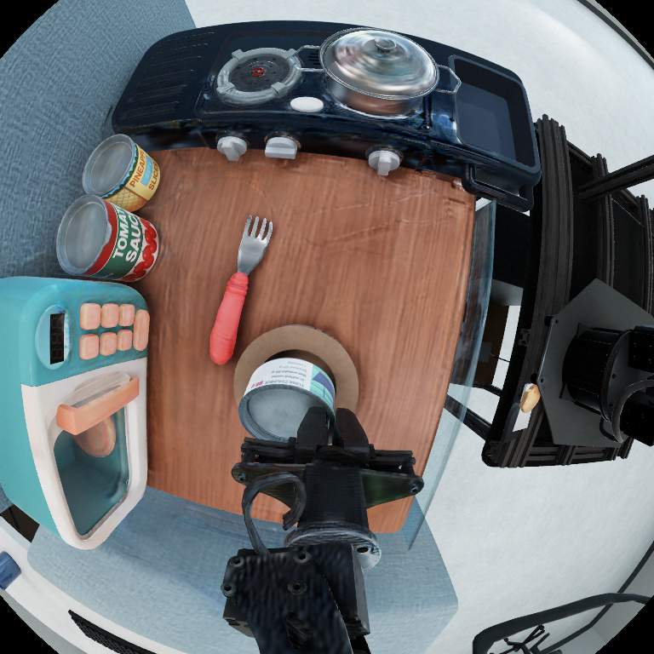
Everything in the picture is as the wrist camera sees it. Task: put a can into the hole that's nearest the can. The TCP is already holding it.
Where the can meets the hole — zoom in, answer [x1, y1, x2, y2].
[210, 320, 380, 490]
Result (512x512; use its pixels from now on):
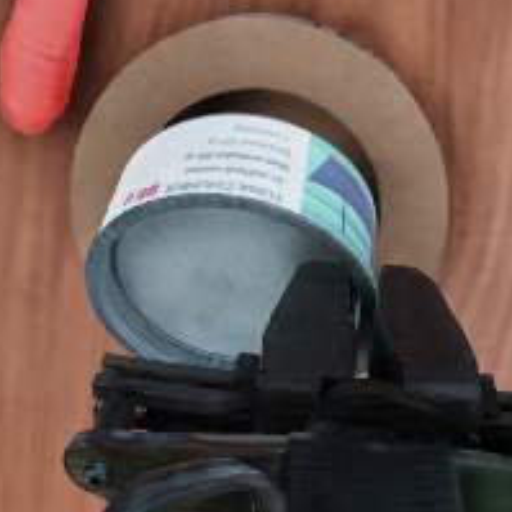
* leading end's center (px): [246, 216]
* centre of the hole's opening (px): [255, 211]
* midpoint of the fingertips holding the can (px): [360, 300]
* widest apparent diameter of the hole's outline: 249 px
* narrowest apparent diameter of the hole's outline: 236 px
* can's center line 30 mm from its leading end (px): [228, 302]
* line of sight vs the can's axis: 42°
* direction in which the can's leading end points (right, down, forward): [0.04, -0.48, 0.88]
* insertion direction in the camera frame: [-0.03, -0.06, 1.00]
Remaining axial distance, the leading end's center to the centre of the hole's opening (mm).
Unclear from this far: roughly 13 to 39 mm. A closer look would settle it.
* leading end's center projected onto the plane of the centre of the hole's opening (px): [252, 197]
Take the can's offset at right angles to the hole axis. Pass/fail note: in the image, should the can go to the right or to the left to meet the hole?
To the right
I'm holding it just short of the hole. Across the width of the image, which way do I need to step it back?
To the right.
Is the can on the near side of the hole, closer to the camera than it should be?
Yes
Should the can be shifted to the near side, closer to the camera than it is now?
No
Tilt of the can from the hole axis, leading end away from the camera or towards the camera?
towards
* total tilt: 26°
